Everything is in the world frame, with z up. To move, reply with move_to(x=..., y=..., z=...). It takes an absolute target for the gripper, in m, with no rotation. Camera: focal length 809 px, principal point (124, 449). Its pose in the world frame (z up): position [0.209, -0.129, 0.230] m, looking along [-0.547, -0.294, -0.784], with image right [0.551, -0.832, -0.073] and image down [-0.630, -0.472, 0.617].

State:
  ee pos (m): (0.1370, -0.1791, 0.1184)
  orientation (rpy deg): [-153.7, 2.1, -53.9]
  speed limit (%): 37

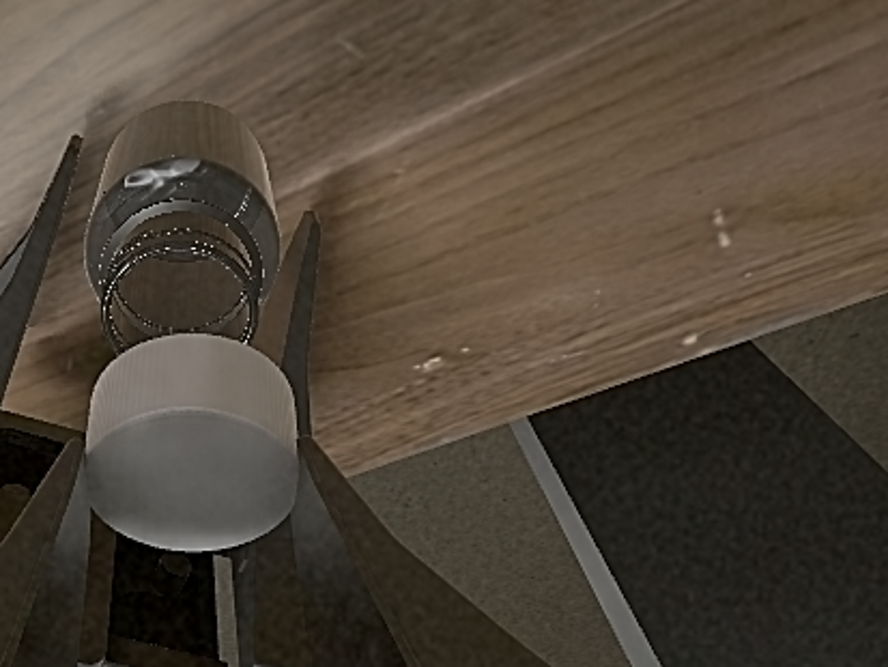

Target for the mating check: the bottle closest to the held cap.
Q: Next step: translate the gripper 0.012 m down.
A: move_to(x=0.1370, y=-0.1791, z=0.1064)

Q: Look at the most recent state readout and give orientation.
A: [-153.7, 2.1, -53.9]
